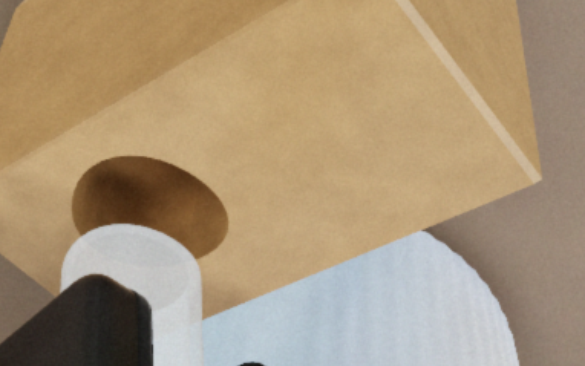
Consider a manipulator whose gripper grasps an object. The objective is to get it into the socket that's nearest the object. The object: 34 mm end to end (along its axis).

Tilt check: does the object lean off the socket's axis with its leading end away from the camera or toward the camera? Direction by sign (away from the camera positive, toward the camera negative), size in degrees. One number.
6
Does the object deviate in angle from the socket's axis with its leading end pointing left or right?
left
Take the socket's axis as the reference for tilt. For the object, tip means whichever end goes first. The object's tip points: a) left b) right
a
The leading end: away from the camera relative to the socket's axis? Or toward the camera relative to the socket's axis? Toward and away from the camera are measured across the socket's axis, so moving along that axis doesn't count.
away
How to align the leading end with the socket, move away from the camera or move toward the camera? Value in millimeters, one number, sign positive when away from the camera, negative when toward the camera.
-7
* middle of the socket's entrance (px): (147, 215)
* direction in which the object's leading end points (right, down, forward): [-0.03, -0.69, 0.72]
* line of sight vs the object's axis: 45 deg
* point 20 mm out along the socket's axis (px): (118, 362)
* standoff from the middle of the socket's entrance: 4 mm
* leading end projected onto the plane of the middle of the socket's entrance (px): (133, 252)
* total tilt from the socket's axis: 10 deg
